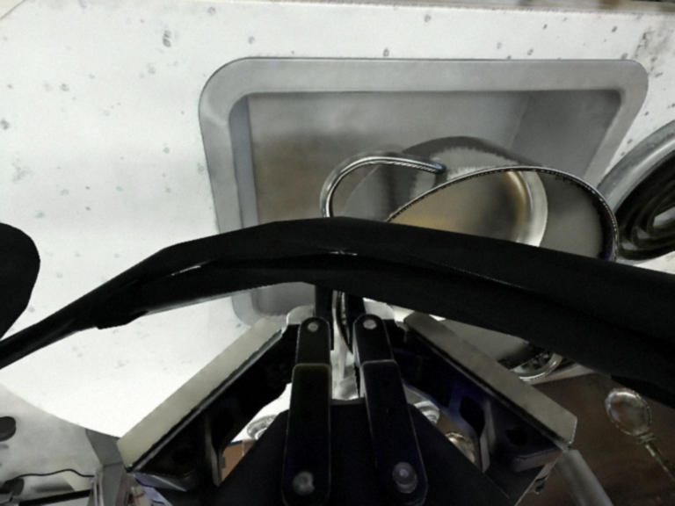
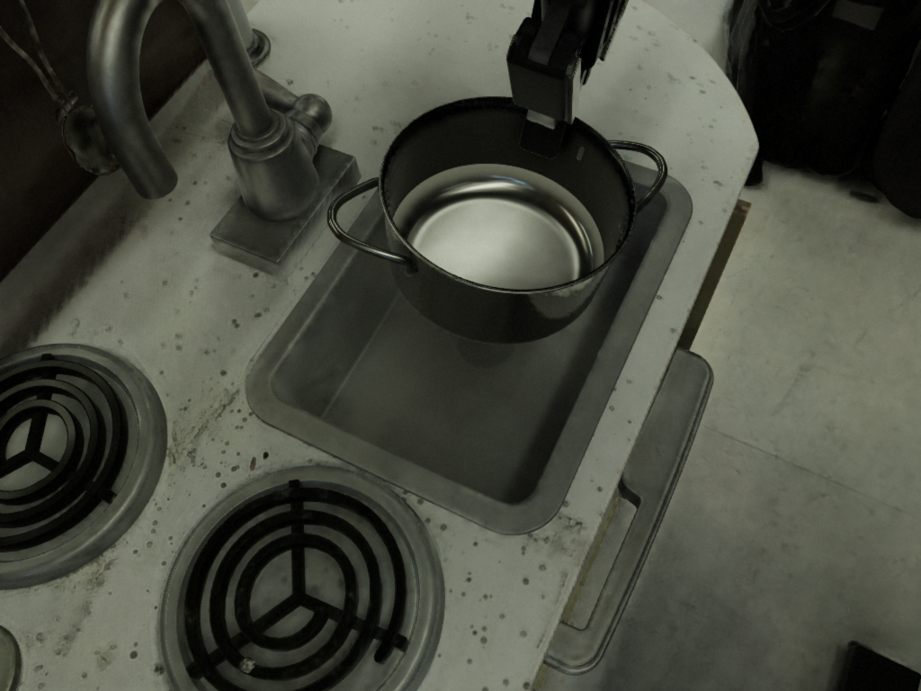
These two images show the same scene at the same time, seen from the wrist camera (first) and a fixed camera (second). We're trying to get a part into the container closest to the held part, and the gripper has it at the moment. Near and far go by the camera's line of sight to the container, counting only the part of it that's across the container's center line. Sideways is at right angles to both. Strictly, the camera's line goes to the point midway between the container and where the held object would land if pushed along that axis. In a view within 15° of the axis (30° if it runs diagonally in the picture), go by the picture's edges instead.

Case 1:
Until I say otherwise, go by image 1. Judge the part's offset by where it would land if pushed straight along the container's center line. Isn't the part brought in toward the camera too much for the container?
Yes

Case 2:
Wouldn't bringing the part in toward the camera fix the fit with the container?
No

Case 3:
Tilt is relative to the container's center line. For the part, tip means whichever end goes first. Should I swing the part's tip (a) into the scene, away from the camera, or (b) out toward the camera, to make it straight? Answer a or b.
b
